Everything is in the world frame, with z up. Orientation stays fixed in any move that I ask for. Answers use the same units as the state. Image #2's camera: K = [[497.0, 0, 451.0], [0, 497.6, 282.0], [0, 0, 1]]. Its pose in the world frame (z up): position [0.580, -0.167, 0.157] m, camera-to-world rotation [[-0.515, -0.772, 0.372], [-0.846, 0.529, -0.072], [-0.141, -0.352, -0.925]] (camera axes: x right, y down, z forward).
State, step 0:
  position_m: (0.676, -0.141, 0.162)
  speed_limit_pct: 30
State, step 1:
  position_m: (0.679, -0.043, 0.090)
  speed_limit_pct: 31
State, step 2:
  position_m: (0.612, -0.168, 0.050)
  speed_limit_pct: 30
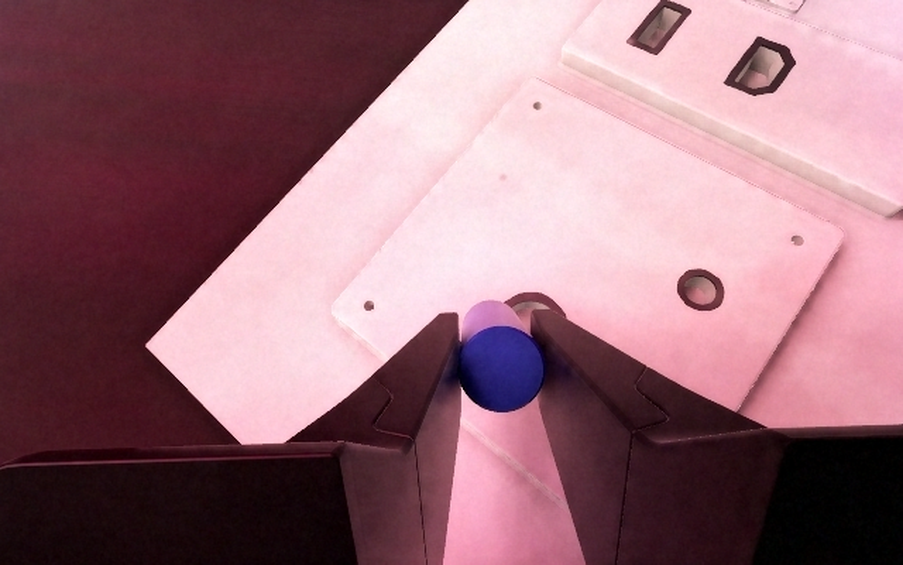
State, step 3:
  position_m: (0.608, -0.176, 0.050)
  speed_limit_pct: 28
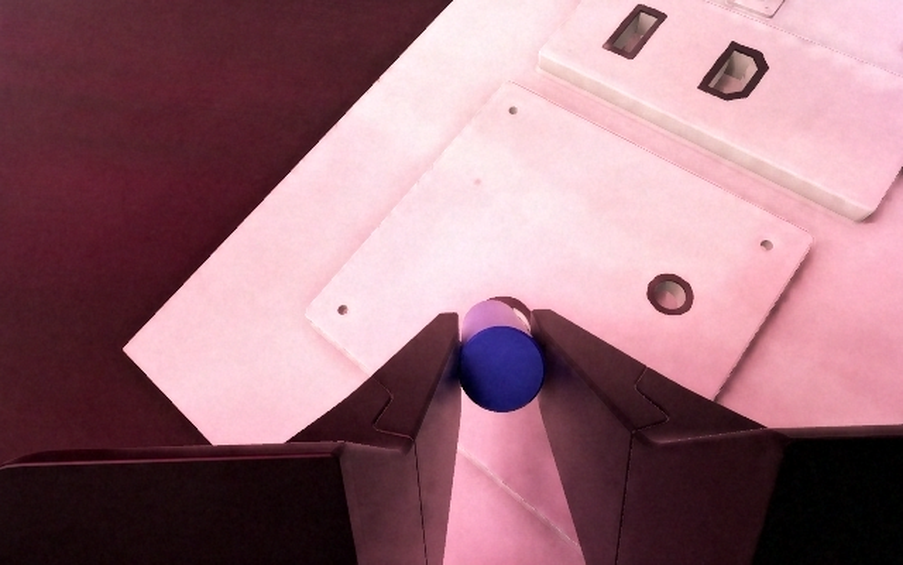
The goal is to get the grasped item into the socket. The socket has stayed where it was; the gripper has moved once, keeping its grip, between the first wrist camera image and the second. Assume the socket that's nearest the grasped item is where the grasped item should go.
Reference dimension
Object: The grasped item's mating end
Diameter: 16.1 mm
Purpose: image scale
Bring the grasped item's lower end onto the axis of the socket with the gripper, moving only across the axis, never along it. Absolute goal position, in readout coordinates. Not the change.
(0.607, -0.179, 0.050)
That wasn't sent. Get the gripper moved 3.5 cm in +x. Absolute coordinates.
(0.643, -0.176, 0.050)
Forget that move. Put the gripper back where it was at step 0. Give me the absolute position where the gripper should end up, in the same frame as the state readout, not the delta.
(0.676, -0.141, 0.162)
